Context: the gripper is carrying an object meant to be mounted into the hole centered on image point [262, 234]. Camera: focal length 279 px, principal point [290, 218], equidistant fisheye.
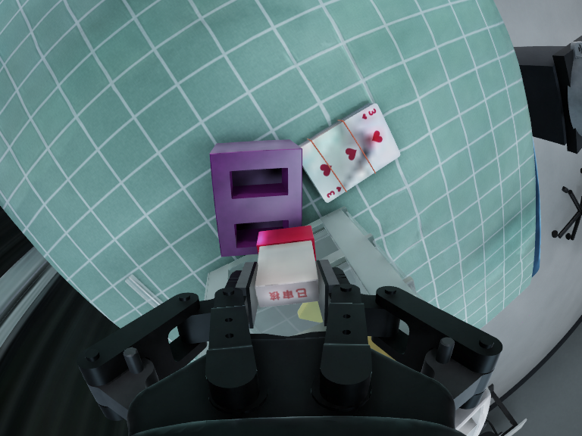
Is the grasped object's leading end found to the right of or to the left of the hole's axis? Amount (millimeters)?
Right, 16 mm
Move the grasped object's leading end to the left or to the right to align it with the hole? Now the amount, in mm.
Left, 16 mm
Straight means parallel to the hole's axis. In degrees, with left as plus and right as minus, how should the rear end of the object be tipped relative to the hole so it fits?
-8°
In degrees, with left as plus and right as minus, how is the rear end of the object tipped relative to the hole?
+8°
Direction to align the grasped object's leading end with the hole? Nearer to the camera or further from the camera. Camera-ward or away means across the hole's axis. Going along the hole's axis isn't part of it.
Nearer
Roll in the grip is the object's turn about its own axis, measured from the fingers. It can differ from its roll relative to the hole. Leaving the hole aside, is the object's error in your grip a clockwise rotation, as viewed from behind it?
No
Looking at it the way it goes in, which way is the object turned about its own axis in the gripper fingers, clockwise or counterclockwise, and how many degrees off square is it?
6° counterclockwise
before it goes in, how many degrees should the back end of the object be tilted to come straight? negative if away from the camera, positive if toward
-2°
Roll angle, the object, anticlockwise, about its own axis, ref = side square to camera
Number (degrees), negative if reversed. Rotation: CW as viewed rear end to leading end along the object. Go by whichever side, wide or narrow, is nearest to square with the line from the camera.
6
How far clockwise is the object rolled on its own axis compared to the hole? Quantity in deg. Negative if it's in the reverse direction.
-7
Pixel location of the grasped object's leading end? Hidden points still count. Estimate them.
[286, 239]
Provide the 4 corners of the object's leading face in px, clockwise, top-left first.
[258, 231], [311, 224], [313, 246], [262, 252]
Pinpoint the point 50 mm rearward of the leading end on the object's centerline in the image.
[287, 279]
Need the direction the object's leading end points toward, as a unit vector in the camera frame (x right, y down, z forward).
[-0.03, -0.39, 0.92]
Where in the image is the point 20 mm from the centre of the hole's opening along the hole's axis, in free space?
[264, 247]
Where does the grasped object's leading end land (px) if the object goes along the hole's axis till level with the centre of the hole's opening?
[284, 234]
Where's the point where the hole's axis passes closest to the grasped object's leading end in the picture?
[263, 239]
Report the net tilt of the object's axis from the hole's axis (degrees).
8 degrees
